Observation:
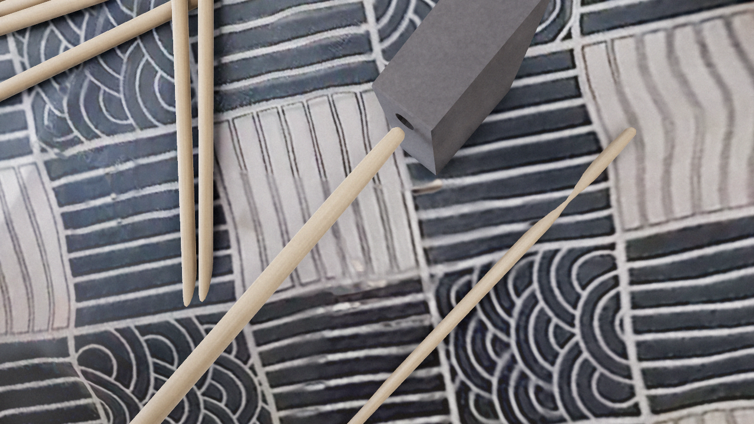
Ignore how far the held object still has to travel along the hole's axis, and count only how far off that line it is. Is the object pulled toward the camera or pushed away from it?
pulled

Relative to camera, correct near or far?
Far

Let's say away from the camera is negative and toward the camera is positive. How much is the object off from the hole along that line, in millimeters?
+2.1 mm

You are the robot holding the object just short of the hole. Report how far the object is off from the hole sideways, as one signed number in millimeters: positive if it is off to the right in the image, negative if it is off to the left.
+0.6 mm

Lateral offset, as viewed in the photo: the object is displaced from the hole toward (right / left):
Right

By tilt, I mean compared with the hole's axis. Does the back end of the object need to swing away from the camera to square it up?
Yes

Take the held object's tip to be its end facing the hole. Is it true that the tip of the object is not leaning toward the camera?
Yes
